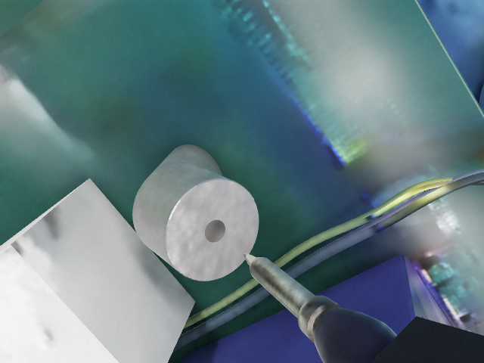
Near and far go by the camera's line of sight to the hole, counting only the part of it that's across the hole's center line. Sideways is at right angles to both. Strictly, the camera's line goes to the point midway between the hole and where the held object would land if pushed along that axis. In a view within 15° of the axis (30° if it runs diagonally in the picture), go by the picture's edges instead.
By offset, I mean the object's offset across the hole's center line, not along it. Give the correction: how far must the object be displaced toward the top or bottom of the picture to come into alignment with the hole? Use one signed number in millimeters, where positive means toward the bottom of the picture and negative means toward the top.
-1.9 mm

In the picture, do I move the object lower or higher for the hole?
Move it higher in the picture.

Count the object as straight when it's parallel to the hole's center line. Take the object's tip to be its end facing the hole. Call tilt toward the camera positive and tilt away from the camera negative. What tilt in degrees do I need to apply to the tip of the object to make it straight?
+11°

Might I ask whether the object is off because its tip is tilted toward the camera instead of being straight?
No
